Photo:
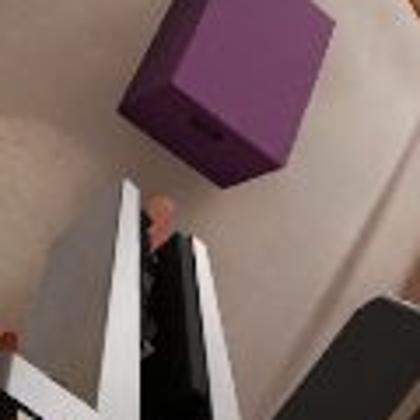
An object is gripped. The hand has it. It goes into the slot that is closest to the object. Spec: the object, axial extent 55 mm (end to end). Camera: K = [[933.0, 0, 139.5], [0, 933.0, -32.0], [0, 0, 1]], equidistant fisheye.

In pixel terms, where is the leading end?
(167, 198)
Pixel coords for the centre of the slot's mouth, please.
(205, 128)
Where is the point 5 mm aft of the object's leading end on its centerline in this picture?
(156, 218)
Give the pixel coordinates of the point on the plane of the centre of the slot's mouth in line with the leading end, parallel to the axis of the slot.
(204, 114)
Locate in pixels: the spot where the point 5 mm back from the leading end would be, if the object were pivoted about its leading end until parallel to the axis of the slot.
(157, 219)
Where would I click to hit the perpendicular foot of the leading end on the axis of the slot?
(169, 211)
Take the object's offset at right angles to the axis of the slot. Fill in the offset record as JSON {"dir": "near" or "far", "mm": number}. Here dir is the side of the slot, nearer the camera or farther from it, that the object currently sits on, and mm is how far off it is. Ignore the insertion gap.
{"dir": "near", "mm": 5.0}
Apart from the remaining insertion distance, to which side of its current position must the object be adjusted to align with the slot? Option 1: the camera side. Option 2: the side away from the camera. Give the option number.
2
